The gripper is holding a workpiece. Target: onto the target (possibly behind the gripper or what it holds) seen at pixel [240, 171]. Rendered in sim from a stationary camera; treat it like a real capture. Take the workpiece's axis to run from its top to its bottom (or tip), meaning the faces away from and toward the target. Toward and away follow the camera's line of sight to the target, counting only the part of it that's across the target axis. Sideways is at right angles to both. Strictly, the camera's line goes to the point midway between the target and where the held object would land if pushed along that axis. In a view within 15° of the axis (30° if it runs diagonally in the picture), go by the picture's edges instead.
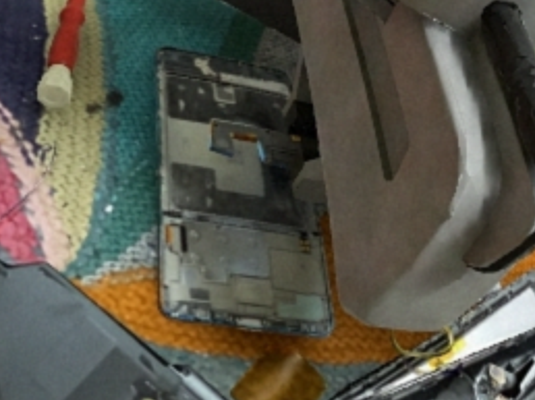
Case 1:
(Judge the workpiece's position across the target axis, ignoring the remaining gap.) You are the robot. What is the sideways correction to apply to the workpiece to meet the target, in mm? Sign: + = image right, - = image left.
-11 mm

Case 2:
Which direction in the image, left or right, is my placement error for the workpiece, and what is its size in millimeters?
Right, 11 mm

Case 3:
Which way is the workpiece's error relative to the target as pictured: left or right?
Right

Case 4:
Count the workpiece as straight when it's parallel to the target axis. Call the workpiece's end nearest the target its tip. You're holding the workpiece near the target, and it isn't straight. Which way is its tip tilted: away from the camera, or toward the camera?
away

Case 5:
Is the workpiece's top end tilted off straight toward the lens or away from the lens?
Toward the lens, 3 degrees.
